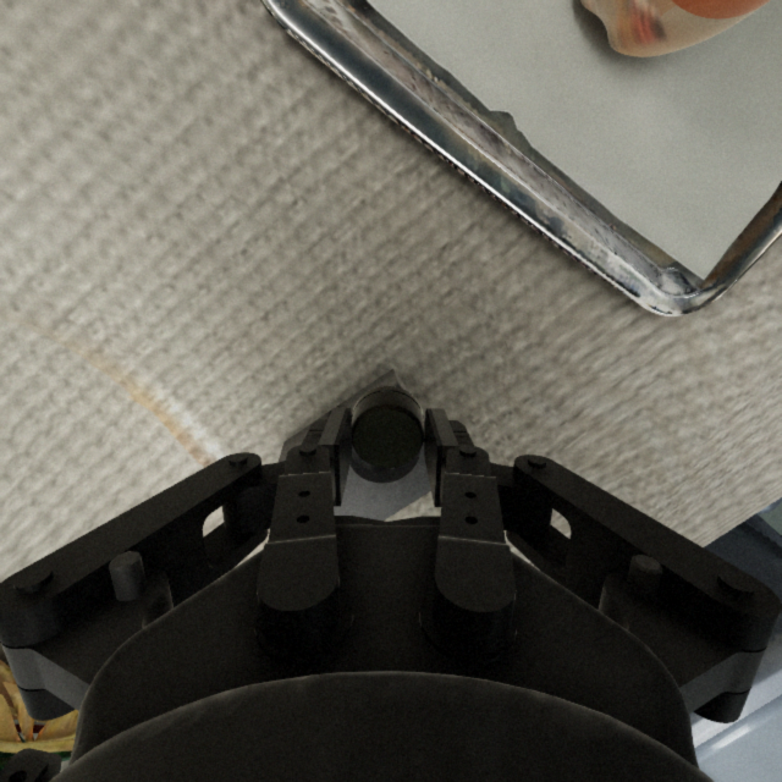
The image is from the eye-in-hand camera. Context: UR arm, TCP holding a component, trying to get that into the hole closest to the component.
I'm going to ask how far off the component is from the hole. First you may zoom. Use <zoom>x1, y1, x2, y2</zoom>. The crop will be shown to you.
<zoom>220, 280, 510, 570</zoom>
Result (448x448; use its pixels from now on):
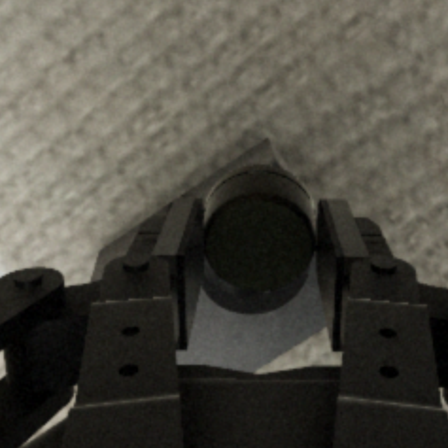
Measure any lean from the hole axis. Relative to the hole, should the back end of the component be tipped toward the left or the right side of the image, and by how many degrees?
Toward the right side, 7.6 degrees
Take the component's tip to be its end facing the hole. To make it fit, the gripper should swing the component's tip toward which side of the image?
Left
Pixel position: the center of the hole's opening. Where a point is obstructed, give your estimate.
[254, 265]
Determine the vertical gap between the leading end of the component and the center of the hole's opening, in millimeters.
9.3
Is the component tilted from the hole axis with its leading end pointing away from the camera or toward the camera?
Toward
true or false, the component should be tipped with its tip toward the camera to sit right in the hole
false
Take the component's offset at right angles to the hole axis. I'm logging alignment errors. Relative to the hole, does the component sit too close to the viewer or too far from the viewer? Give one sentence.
It sits too close to the viewer.
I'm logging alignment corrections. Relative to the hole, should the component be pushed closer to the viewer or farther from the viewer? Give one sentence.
It should be pushed farther from the viewer.
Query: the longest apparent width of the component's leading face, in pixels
109
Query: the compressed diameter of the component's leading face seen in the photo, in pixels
95
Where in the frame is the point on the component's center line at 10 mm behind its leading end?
[259, 230]
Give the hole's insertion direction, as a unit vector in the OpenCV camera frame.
[-0.11, -0.34, 0.93]
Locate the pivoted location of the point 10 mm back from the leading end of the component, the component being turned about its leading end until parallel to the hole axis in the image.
[263, 227]
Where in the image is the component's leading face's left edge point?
[206, 221]
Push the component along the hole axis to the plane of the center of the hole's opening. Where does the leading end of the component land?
[256, 200]
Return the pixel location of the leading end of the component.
[259, 213]
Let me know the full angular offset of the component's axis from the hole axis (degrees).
8.6
